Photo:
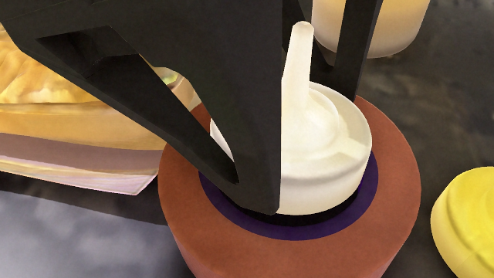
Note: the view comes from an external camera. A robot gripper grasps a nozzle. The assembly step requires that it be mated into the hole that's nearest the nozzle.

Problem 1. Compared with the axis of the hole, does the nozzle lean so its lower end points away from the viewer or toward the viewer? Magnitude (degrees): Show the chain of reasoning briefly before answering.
If it were straight, the nozzle would be seen about 38° from end-on
It's seen about 41° from end-on
Its back end leans 41 - 38 = 3° away from the viewer, so its lower end points toward the viewer
Answer: Toward, 3°
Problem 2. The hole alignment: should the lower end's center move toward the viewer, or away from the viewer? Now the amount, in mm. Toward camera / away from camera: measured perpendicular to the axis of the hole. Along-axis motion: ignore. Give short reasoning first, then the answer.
Lower end at (285, 154), hole at (285, 160)
Gap along the axis ≈ 4.2 mm
Pushed straight in, it lands at (285, 161)
Its miss has a component of 0.4 px toward the viewer
Scale that way ≈ 2.08 px/mm
Offset = 0.4 / 2.08 = 0.2 mm
Answer: Away, 0.2 mm
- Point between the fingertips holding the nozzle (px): (303, 149)
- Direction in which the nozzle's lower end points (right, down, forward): [-0.01, 0.68, 0.74]
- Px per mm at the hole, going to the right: 2.6
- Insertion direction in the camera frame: [0.04, 0.64, 0.77]
